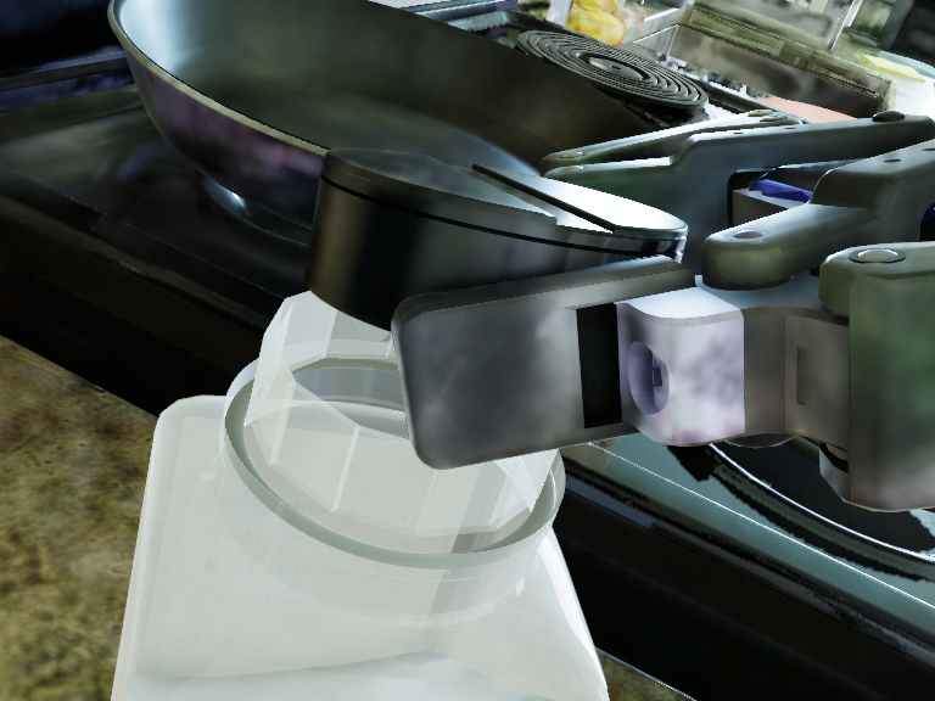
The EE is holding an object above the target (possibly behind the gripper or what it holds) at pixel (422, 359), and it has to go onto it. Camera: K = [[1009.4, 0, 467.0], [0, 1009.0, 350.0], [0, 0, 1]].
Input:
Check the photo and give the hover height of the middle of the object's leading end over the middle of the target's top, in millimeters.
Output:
9.6 mm

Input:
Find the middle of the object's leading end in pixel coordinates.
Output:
[482, 309]

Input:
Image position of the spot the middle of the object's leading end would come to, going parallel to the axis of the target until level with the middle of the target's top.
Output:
[465, 361]

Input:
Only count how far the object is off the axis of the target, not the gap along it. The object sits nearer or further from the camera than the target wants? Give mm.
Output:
Further, 3.6 mm.

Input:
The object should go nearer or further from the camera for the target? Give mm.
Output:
Nearer, 3.6 mm.

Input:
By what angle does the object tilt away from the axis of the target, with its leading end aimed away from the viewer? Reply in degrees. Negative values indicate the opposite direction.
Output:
-13

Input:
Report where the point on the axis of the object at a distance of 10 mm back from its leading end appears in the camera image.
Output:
[495, 246]

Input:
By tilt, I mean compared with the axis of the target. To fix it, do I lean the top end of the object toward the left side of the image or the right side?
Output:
Right side

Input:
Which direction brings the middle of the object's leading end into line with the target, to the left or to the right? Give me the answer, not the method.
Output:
left

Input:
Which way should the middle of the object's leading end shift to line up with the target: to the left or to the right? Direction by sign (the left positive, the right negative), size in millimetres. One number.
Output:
6.4

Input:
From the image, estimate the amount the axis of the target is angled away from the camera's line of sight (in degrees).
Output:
61°

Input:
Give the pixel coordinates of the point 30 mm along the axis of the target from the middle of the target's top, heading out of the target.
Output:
[476, 183]

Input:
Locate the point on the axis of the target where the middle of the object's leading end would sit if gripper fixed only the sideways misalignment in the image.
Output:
[438, 306]
